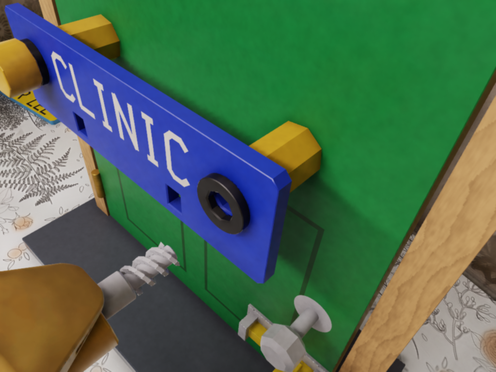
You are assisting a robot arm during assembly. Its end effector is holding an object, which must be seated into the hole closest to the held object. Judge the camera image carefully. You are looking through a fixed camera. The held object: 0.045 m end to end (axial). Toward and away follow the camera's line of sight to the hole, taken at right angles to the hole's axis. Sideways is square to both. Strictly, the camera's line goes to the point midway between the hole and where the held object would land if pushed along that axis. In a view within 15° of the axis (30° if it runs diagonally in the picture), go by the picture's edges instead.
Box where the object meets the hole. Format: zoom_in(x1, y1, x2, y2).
zoom_in(60, 160, 250, 350)
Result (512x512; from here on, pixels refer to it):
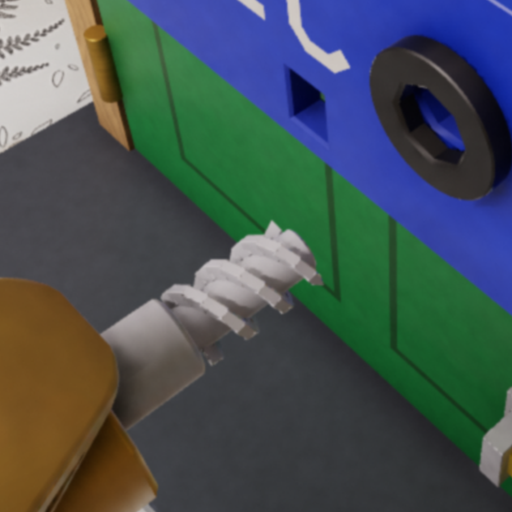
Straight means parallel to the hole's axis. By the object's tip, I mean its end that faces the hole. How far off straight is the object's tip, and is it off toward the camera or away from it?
5°, toward the camera
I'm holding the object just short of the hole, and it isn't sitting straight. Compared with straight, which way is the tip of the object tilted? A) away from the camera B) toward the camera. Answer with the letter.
B
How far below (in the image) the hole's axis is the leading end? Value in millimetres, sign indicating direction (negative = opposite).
3.3
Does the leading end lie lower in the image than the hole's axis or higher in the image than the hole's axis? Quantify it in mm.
3.3 mm lower
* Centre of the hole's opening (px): (428, 126)
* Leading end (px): (302, 248)
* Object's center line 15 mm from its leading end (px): (196, 323)
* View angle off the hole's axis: 61°
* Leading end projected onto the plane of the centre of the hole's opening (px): (443, 146)
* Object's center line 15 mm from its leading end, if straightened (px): (200, 323)
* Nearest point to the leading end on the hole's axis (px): (286, 227)
